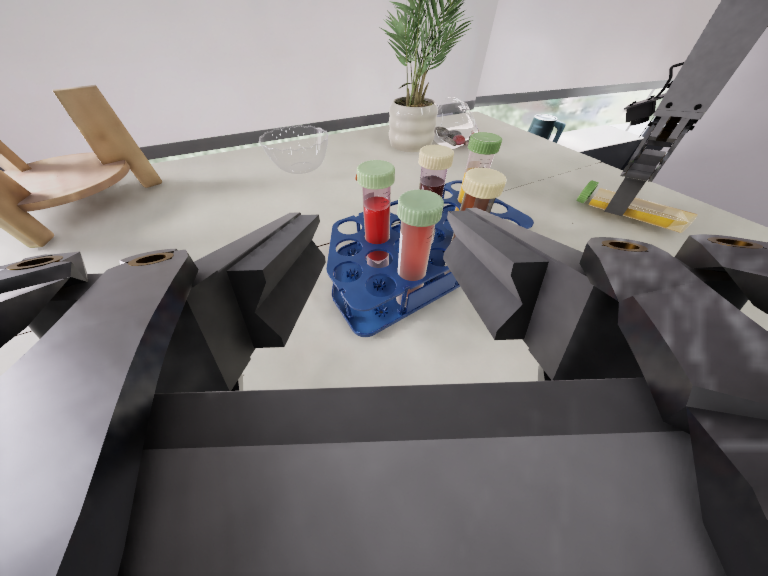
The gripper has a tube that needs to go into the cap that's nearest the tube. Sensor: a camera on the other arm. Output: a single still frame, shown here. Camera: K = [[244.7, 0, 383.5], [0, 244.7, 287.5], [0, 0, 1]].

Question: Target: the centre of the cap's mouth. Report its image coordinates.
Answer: [591, 193]

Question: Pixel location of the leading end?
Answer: [594, 196]

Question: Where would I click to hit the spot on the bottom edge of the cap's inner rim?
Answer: [584, 202]

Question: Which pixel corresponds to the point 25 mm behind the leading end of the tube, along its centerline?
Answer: [612, 201]

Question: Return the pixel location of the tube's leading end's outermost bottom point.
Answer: [588, 205]

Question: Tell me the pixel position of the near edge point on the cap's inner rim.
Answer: [590, 193]

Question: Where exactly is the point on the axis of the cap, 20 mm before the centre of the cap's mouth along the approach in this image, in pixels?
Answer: [604, 198]

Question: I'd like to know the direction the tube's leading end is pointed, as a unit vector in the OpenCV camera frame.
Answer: [-0.70, -0.51, 0.50]

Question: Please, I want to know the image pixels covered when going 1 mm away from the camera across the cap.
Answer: 0.0

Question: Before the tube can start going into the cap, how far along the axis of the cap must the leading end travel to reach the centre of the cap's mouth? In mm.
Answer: 5.9 mm

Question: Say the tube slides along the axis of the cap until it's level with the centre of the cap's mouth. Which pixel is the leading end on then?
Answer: [590, 195]

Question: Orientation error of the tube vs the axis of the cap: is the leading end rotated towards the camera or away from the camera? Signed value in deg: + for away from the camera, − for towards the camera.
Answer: 1

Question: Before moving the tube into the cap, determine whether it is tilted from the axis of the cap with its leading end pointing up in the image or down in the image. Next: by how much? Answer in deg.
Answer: 4° down

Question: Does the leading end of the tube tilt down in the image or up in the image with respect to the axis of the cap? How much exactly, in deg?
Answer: 4° down
